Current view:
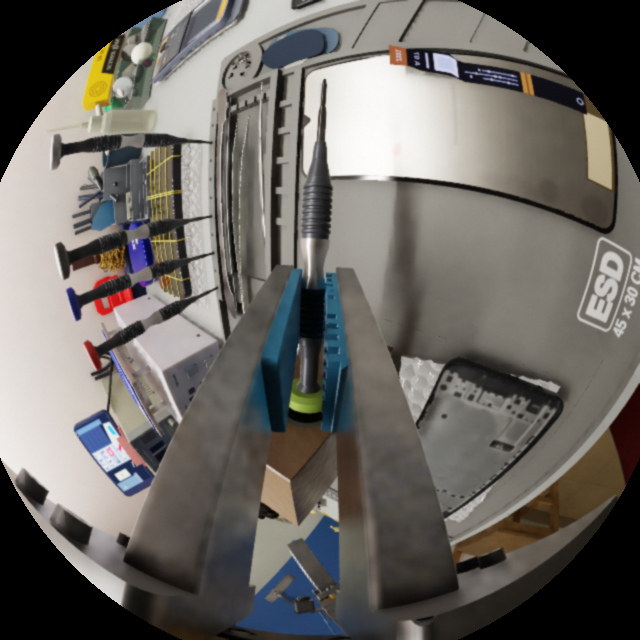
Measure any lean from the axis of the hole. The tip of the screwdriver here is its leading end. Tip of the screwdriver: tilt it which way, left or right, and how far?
1.6° to the right
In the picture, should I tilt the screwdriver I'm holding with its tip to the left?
No
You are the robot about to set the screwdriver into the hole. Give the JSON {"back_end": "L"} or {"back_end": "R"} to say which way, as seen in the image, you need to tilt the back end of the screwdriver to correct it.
{"back_end": "L"}
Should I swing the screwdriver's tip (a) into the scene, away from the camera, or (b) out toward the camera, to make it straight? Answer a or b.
a
